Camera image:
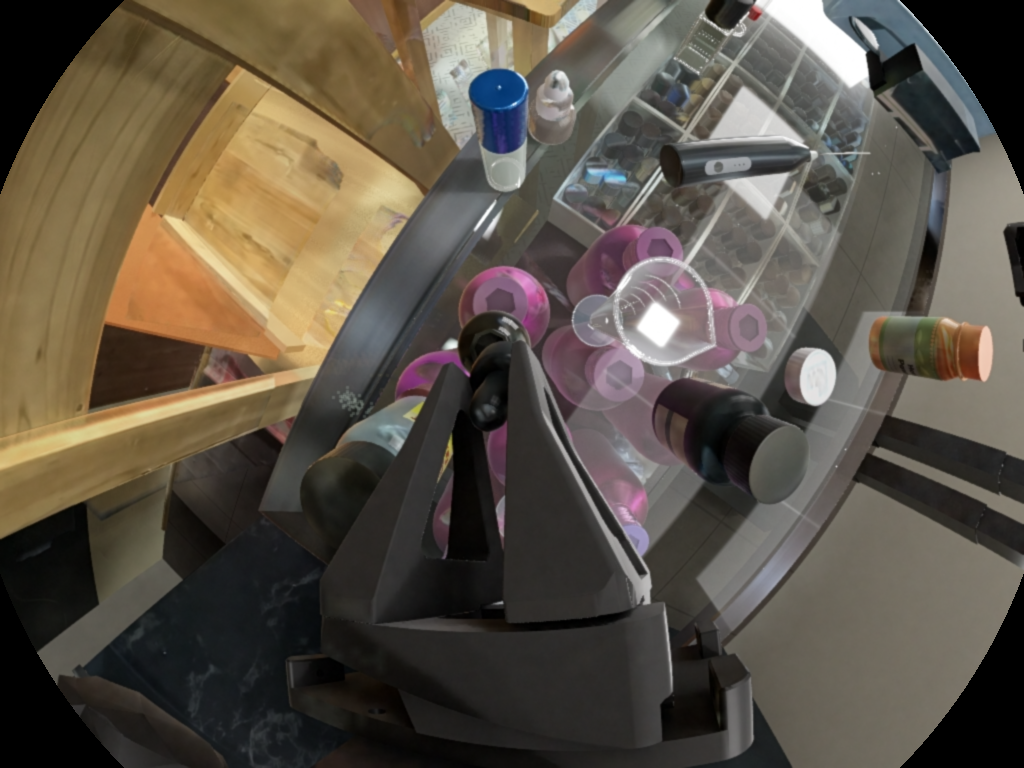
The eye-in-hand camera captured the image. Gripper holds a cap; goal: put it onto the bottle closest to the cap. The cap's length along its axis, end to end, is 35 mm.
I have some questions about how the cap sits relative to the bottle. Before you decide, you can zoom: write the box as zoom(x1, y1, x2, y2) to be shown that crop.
zoom(450, 300, 600, 450)
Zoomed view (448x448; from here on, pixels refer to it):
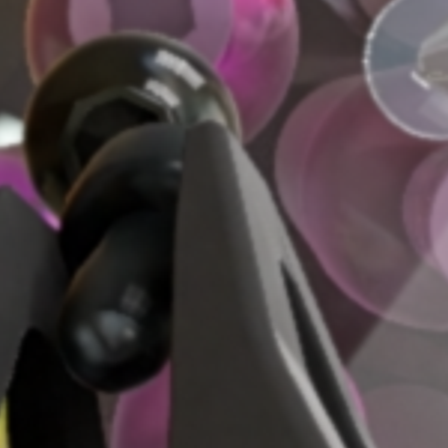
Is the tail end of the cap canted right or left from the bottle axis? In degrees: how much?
9° left
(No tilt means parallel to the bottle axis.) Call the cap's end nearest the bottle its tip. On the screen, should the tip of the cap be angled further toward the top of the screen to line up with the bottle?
No
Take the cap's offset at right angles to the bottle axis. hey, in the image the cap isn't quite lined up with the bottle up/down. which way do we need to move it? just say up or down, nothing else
up
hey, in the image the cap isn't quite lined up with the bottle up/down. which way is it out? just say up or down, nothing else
down
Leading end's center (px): (172, 206)
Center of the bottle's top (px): (118, 147)
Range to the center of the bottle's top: 15.5 cm
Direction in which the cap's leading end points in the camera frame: [0.17, -0.44, 0.88]
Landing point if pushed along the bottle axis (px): (177, 191)
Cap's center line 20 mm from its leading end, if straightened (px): (166, 225)
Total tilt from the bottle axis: 21°
